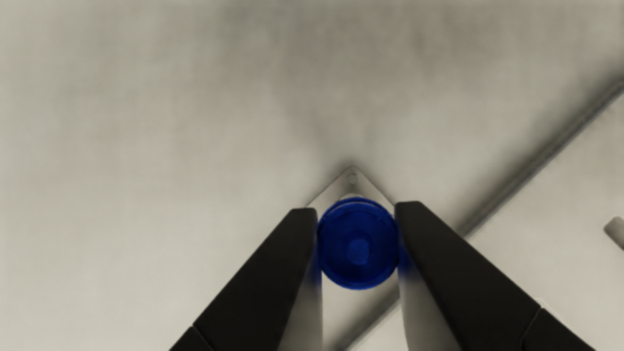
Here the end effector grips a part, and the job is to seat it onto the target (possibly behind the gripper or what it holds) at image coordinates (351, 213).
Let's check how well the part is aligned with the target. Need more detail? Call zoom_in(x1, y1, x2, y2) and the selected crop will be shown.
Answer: zoom_in(290, 150, 460, 320)
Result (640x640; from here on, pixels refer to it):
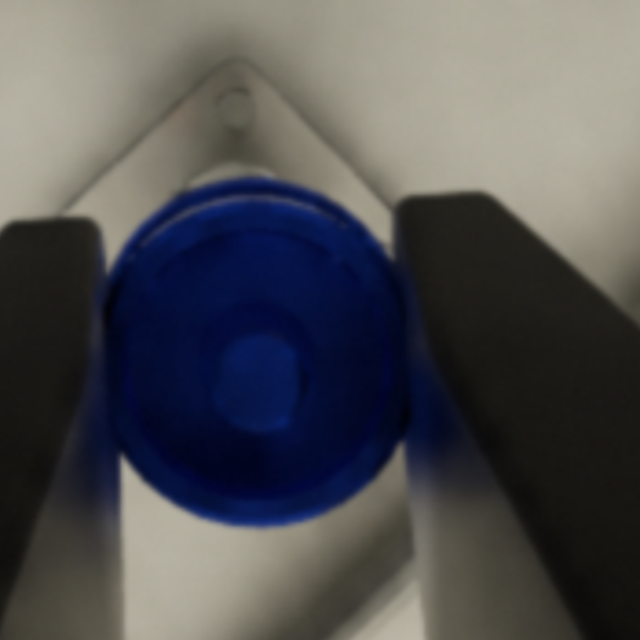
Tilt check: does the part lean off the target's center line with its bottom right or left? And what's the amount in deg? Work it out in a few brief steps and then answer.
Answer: Bottom at (251, 331)
20 mm back along its center line: (258, 378)
If it were straight, that would be at (258, 321)
The difference has a component of 0.5 px left
At about 25.88 px/mm, that's 0.5 / 25.88 = 0.0 mm
Its top leans asin(0.0 / 20) = 0° that way
Answer: 0°
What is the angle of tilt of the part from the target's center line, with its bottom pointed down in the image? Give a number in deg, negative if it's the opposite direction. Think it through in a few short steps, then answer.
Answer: Bottom at (251, 331)
20 mm back along its center line: (258, 378)
If it were straight, that would be at (258, 321)
The difference has a component of 57.3 px down in the image
At about 26.11 px/mm, that's 57.3 / 26.11 = 2.2 mm
Its top leans asin(2.2 / 20) = 6° that way, so its bottom points up in the image
Answer: -6
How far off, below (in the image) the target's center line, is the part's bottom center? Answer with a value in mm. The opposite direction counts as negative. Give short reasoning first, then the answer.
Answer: Bottom at (251, 331), target at (232, 240)
Gap along the axis ≈ 13.5 mm
Pushed straight on, it lands at (248, 336)
Its miss has a component of 96.2 px down in the image
Scale that way ≈ 19.01 px/mm
Offset = 96.2 / 19.01 = 5.1 mm
Answer: +5.1
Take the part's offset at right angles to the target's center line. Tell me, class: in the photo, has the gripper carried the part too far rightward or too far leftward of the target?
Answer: It has carried it too far rightward.
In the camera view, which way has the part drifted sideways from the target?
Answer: To the right
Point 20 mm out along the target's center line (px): (234, 214)
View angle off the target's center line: 3°
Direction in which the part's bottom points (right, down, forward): [0.06, 0.01, 1.00]
